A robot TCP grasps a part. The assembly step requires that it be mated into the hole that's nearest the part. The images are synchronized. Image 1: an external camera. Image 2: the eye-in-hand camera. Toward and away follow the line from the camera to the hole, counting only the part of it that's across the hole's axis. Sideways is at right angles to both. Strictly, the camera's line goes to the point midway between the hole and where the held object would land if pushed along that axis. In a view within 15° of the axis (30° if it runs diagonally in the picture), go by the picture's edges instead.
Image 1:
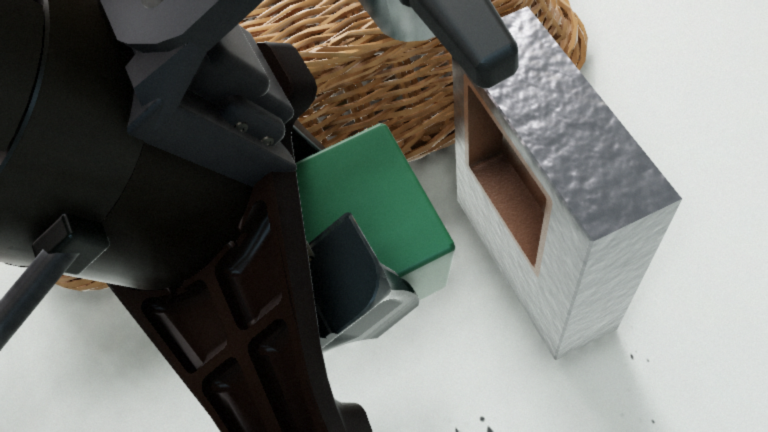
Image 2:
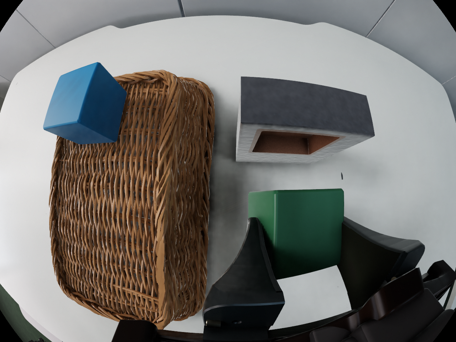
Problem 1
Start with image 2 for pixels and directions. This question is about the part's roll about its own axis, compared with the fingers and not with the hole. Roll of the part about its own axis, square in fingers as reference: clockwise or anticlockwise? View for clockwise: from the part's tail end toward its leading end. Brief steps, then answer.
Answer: Across its leading end, its midline runs from [258, 191] to [321, 189]
Square in the fingers, that would run from [256, 191] to [324, 189]
So it's rolled about 9° clockwise
Final answer: clockwise
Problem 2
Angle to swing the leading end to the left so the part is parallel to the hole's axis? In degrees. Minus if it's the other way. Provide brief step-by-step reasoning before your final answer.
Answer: Leading end at [292, 190]
30 mm back along its center line: [292, 234]
If it were straight, that would be at [291, 234]
The difference has a component of 1.2 px to the right
At about 1.45 px/mm, that's 1.2 / 1.45 = 0.8 mm
Its tail end leans asin(0.8 / 30) = 2° that way, so its leading end points to the left
Final answer: -2
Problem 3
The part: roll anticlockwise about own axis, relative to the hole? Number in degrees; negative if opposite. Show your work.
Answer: Across its leading end, its midline runs from [258, 191] to [321, 189]
Matched to the hole, that would run from [256, 191] to [324, 189]
So it's rolled about 11° clockwise
Final answer: -11
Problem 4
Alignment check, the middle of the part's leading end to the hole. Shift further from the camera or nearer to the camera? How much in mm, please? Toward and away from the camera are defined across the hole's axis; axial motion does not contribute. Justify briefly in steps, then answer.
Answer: Image 2: leading end at [292, 190], hole at [291, 145]
Image 1: leading end at [418, 208], hole at [502, 179]
Let g be the gap along the axis, d the offset away from image 2's camera, and s the offset to the right in image 2
s ≈ 0.5 mm
In image 2 it looks 30.2 mm out along the axis: 0.96 g + 0.27 d = 30.2
In image 1 it looks -3.4 mm across the axis (down is positive): 0.72 d + 0.69 s = -3.4
Solving: g = 32.9 mm, d = -5.2 mm
Final answer: further, 5.2 mm
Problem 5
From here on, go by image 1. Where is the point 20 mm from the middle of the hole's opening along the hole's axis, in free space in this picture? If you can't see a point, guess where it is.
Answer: [452, 202]
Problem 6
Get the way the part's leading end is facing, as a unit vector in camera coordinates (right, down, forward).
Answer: [0.89, -0.44, 0.13]
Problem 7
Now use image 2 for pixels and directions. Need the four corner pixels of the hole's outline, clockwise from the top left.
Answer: [261, 130], [340, 137], [309, 154], [252, 152]
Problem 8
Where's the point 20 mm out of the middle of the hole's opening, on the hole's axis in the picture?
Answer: [292, 172]
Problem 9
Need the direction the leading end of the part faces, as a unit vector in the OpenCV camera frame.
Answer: [0.00, -0.99, 0.13]
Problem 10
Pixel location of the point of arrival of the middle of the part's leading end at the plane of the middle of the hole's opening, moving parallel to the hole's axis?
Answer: [291, 143]
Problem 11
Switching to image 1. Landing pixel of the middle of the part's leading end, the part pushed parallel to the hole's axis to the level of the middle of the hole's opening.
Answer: [501, 169]
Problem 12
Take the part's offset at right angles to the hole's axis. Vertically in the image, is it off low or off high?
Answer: High
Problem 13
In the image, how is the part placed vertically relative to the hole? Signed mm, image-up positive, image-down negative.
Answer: +3.5 mm
